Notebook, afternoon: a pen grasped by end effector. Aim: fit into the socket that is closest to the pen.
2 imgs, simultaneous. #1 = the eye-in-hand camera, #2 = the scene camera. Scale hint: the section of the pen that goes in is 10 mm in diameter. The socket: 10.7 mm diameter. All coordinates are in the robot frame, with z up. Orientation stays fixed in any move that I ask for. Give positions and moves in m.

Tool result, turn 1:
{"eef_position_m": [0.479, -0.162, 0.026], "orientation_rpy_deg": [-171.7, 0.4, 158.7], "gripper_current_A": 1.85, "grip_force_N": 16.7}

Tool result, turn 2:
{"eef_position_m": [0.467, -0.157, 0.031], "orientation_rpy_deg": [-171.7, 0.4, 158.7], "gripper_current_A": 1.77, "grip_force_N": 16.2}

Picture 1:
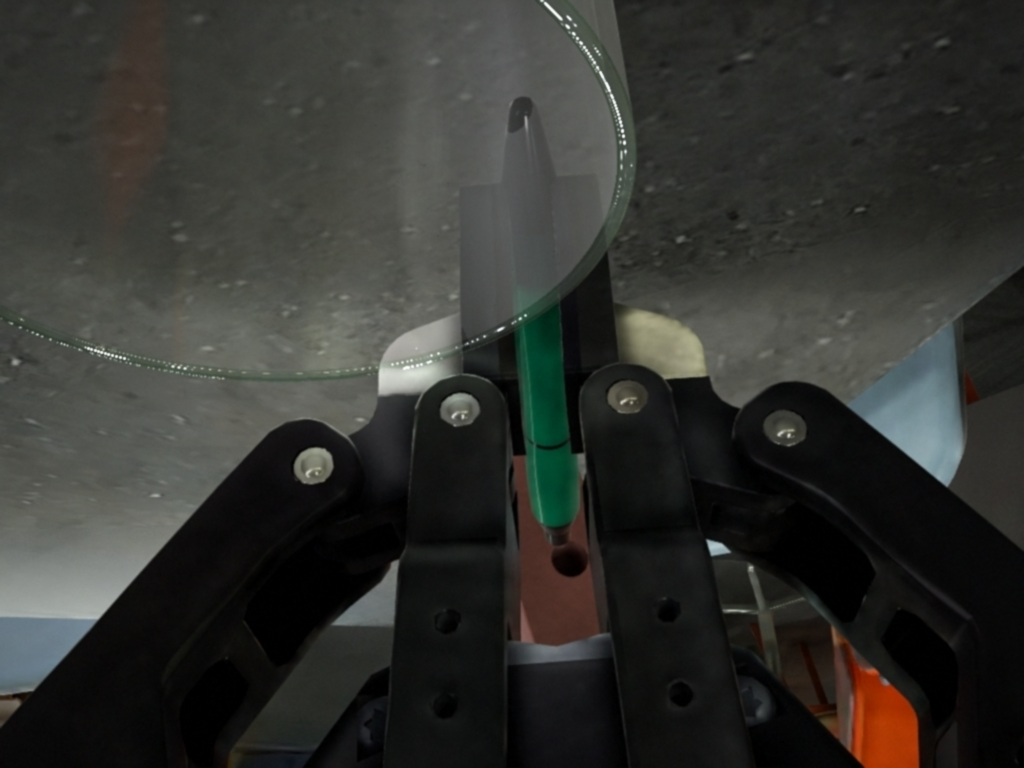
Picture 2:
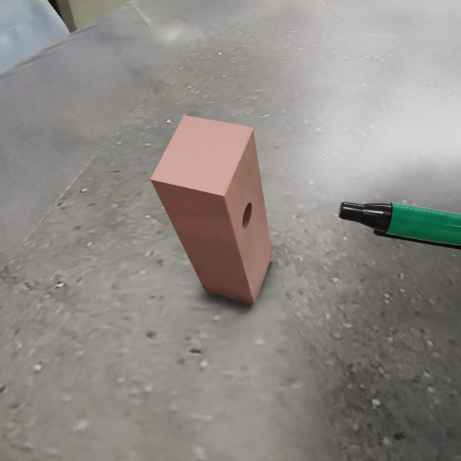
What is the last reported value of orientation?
[-171.7, 0.4, 158.7]

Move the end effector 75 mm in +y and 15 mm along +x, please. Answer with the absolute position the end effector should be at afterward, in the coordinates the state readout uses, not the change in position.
[0.482, -0.082, 0.031]
